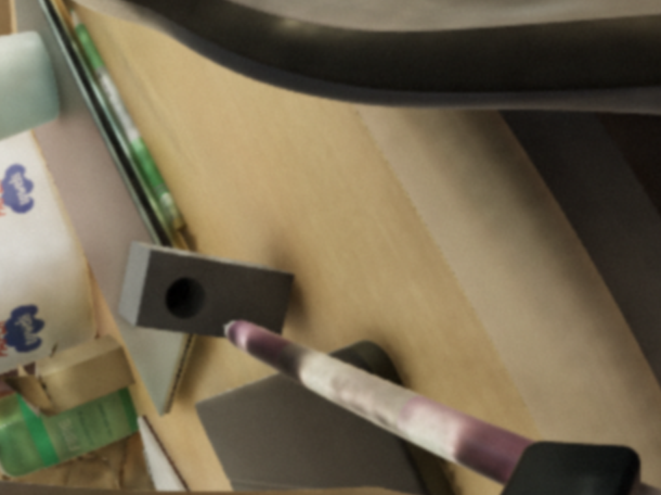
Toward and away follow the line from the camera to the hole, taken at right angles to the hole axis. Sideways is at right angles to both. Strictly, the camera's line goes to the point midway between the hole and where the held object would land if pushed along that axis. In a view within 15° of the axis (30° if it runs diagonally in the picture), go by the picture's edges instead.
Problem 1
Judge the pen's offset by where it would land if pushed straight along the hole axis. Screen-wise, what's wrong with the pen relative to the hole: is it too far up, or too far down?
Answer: It's too far down on the screen.
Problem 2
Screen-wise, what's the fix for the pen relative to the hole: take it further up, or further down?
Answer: Take it further up on the screen.
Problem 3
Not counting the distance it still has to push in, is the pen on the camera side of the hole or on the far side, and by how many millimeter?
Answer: On the far side, 10.2 mm.
